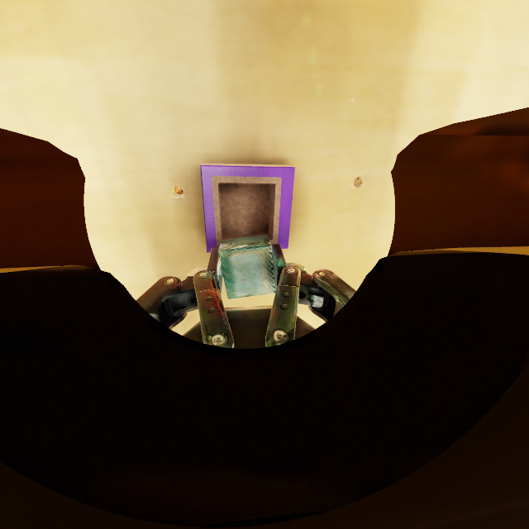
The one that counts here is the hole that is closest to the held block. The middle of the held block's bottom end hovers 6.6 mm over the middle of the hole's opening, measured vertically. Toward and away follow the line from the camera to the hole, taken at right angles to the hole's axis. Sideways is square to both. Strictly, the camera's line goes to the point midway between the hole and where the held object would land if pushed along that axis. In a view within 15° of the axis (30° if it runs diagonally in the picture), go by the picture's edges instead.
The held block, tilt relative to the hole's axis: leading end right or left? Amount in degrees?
Right, 6 degrees

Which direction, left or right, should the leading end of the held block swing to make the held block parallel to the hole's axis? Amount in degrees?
Left, 6 degrees

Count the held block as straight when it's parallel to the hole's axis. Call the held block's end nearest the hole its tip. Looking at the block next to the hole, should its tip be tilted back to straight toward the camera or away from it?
Its tip should be tilted back toward the camera.

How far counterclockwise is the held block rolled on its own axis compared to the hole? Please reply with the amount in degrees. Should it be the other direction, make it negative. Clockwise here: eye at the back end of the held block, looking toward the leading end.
8

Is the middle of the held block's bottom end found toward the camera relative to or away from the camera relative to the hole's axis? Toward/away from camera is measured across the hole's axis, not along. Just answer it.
Away

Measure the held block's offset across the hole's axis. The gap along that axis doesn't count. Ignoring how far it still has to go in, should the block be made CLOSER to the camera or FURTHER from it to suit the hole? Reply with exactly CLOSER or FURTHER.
CLOSER

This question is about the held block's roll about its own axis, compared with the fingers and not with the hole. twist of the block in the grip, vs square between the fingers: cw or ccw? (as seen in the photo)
ccw

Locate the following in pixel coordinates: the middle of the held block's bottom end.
(247, 259)

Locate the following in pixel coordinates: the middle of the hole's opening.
(247, 213)

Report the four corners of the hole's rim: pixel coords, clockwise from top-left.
(218, 182), (275, 183), (272, 239), (220, 242)

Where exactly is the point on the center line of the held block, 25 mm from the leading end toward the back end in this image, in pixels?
(248, 272)

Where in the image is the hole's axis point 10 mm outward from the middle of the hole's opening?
(249, 216)

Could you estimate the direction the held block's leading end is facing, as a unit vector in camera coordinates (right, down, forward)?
[-0.08, -0.42, 0.90]

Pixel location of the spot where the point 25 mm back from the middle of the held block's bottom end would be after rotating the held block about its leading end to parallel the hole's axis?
(252, 273)

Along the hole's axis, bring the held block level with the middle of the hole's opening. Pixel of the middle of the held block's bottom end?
(246, 256)
